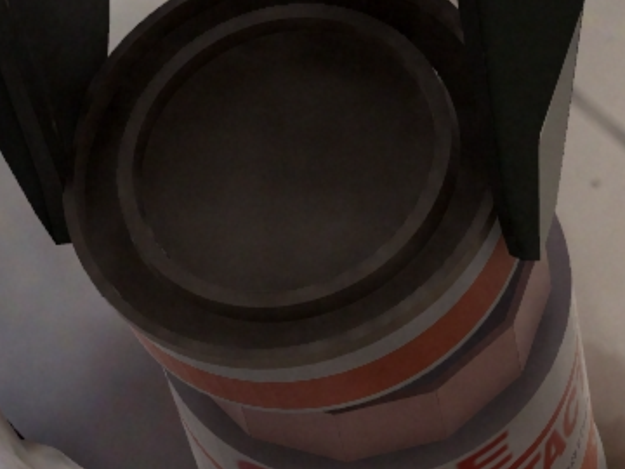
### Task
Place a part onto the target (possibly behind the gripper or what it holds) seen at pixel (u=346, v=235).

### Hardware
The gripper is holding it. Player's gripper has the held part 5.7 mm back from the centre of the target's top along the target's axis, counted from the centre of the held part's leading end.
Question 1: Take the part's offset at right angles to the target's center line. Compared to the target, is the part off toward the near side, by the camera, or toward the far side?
Toward the far side, 1.6 mm.

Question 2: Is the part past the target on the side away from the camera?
Yes

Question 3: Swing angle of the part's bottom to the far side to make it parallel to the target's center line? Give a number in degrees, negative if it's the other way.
3

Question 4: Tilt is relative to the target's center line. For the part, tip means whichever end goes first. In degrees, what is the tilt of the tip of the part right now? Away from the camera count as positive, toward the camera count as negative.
-3°

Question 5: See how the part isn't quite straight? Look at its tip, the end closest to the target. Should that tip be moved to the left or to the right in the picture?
Left

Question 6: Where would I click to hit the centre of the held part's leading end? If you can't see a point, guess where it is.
(316, 215)

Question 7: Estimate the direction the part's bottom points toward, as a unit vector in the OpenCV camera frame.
[0.28, 0.47, 0.84]

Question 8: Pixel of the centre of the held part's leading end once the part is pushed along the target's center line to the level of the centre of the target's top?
(321, 232)

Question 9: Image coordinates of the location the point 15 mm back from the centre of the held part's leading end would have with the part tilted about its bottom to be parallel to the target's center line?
(305, 169)
